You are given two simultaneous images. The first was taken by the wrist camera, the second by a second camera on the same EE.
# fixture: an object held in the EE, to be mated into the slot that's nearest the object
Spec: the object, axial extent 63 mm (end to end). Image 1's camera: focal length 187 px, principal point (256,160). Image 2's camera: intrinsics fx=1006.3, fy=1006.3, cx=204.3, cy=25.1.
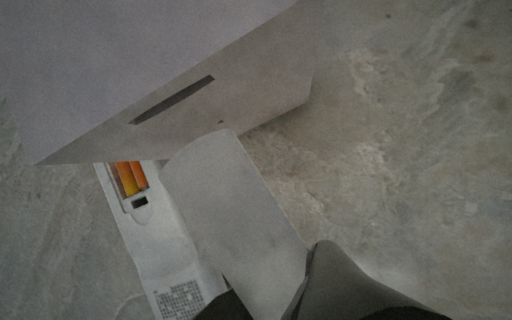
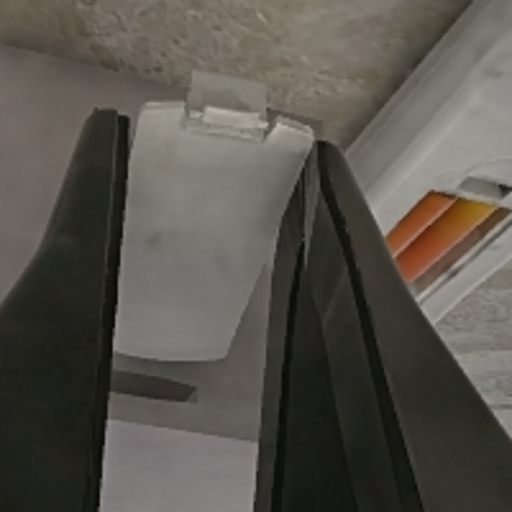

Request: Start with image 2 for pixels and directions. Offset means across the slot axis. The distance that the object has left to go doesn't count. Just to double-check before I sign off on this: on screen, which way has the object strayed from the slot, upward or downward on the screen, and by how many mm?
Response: Upward, 1.4 mm

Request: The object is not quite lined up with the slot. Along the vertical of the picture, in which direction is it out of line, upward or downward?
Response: Upward

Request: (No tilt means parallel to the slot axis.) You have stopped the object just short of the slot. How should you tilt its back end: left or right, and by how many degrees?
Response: Right, 7°

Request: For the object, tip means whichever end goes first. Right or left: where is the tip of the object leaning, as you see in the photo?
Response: right

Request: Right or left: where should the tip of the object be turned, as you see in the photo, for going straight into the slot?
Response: left

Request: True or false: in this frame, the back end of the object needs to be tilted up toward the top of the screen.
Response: False

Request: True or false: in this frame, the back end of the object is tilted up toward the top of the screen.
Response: True

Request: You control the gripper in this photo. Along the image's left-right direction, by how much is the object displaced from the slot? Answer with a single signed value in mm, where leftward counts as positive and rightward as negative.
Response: -0.9 mm
